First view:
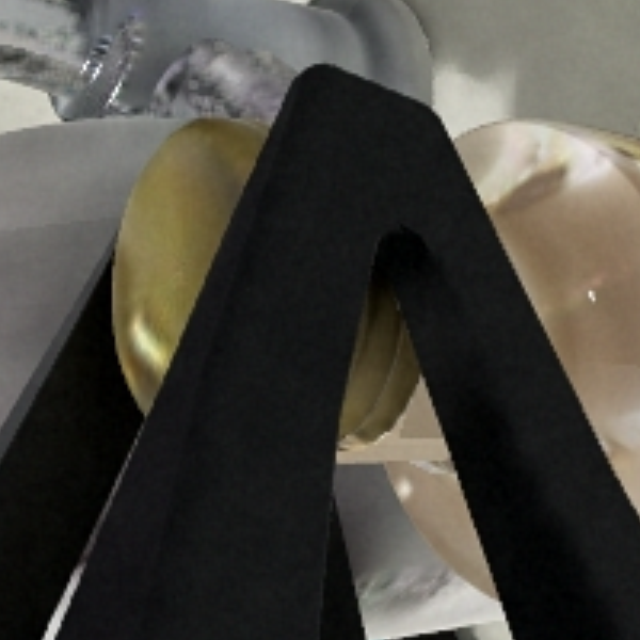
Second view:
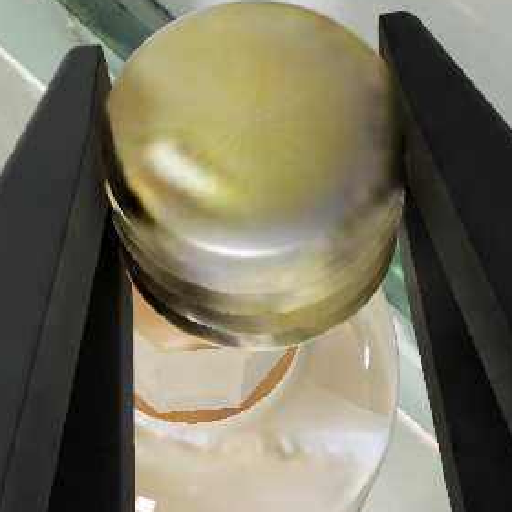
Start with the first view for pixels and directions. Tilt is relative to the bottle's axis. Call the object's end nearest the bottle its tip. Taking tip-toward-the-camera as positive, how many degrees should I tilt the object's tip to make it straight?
-5 degrees
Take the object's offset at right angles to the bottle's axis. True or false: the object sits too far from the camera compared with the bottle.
False
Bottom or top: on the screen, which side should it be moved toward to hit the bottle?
bottom
